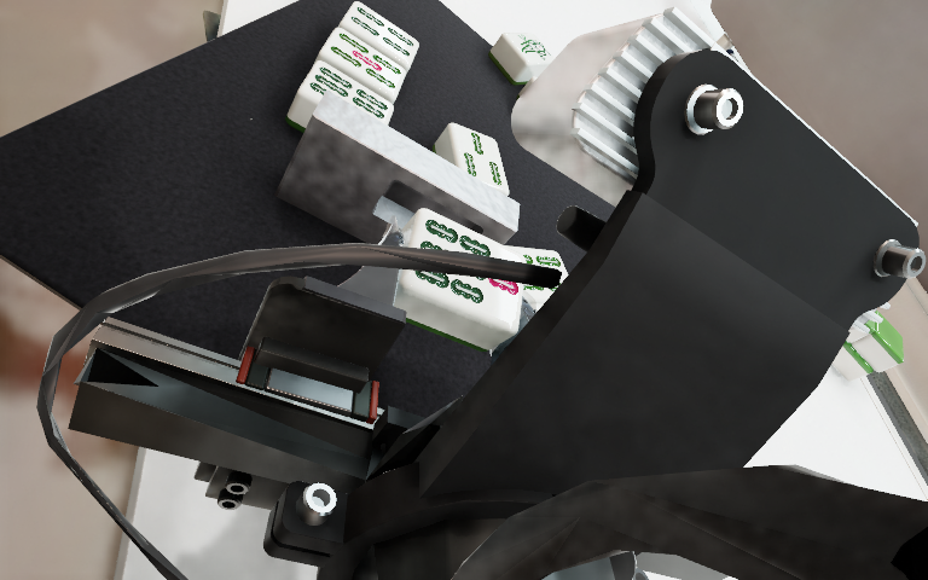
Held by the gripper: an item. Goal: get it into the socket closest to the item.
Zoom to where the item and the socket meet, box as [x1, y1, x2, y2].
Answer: [230, 0, 660, 430]
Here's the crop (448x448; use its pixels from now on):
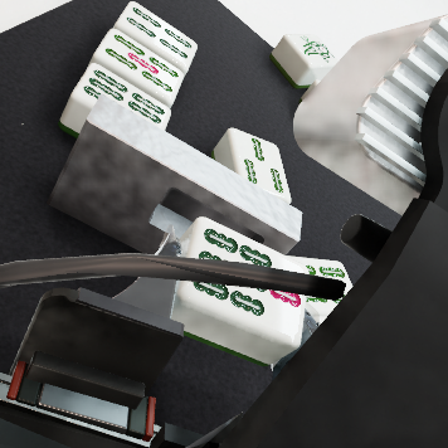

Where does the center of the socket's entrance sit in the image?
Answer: (206, 230)

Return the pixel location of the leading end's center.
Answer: (242, 254)

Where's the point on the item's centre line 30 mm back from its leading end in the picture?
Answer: (227, 328)

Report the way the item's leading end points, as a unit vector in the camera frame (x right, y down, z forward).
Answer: [0.15, -0.84, 0.52]

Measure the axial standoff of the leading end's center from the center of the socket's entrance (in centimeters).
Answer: 3.70 cm

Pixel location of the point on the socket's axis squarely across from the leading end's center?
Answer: (190, 293)

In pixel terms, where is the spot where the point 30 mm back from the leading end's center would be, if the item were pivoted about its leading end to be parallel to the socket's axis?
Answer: (230, 318)

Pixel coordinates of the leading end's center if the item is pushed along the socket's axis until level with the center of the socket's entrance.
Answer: (254, 190)

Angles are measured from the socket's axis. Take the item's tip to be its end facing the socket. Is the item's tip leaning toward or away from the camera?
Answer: It's leaning toward the camera.

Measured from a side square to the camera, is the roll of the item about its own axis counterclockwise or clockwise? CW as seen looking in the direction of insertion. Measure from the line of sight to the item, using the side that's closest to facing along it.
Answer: clockwise

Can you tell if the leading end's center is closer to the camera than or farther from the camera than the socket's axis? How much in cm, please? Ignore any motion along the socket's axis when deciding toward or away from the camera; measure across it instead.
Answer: closer, 2.59 cm

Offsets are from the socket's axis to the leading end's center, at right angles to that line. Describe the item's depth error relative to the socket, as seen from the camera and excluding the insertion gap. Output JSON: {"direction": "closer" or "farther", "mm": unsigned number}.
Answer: {"direction": "closer", "mm": 25.9}
